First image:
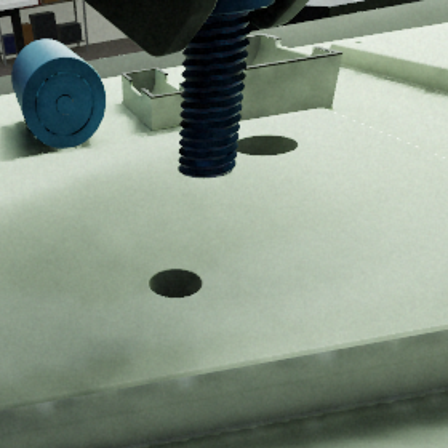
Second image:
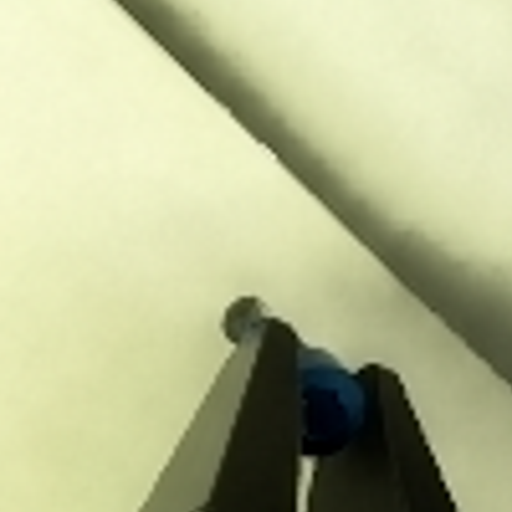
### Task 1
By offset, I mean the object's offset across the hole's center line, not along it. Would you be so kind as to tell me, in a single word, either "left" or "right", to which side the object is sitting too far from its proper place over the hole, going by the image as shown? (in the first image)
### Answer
right
